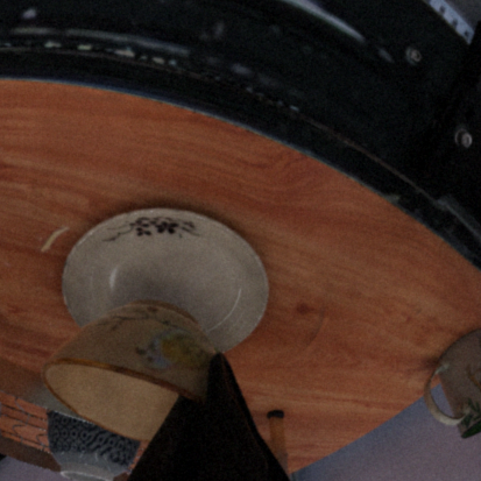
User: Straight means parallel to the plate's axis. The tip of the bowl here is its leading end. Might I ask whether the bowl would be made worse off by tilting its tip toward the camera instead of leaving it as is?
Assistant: Yes
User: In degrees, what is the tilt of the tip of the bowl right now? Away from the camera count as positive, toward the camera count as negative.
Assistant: -5°
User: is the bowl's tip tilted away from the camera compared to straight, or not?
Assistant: no
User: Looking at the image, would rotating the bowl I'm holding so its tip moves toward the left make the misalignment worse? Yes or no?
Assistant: No
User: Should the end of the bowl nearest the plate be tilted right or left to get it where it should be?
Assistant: left
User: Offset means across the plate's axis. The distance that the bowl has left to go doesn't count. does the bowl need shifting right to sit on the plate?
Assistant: yes
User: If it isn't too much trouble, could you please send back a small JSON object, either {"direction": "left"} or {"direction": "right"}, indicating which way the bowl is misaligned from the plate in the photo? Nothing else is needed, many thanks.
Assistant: {"direction": "left"}
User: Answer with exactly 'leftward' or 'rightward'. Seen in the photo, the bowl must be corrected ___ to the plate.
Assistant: rightward
